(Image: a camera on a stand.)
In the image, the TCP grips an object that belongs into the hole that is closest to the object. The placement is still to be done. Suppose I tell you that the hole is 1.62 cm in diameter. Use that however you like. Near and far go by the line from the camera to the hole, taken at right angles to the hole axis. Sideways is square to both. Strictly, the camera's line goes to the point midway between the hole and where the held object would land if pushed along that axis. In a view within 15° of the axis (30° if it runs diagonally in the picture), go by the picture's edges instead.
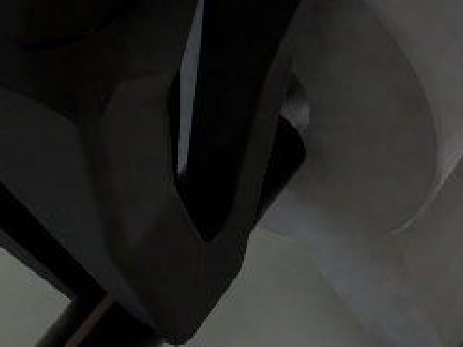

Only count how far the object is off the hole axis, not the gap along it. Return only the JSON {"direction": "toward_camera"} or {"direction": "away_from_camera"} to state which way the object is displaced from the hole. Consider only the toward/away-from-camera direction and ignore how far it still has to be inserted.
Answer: {"direction": "away_from_camera"}
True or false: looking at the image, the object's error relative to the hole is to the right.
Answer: True
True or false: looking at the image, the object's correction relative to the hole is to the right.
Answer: False
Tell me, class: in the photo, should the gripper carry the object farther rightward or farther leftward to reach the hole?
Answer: It should carry it farther leftward.
